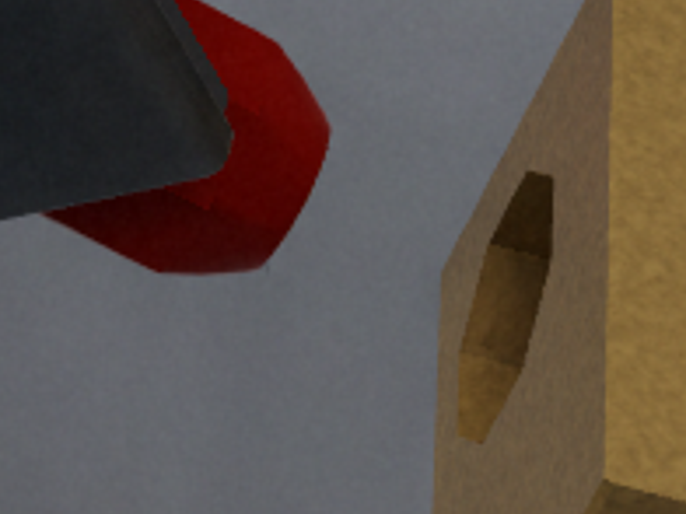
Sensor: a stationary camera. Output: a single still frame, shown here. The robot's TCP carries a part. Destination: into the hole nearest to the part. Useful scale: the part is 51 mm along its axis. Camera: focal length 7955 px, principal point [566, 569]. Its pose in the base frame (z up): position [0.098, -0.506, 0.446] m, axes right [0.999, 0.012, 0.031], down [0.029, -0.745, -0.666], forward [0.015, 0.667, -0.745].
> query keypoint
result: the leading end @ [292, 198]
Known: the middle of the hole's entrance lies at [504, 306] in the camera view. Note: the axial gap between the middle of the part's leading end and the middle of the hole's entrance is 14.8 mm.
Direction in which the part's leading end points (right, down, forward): [0.87, 0.44, 0.23]
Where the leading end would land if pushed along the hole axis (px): [503, 254]

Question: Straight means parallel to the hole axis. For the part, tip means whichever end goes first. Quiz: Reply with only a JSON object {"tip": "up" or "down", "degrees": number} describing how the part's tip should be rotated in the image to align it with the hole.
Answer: {"tip": "up", "degrees": 12}

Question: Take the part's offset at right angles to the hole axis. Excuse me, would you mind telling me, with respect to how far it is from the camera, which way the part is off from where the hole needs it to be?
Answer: Too far from the camera

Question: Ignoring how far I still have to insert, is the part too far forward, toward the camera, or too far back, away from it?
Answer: It's too far back.

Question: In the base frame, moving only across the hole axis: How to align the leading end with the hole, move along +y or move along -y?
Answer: -y

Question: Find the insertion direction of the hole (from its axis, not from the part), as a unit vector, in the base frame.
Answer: [0.95, 0.00, -0.32]

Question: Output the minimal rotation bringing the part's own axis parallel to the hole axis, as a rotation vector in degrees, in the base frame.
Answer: [3, -8, 9]

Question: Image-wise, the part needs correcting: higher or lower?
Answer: Lower

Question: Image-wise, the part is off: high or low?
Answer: High

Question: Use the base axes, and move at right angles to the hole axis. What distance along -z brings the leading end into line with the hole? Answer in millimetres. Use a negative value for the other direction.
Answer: -0.4

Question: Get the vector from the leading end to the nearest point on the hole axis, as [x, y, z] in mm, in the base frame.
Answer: [0.1, -5.2, 0.4]
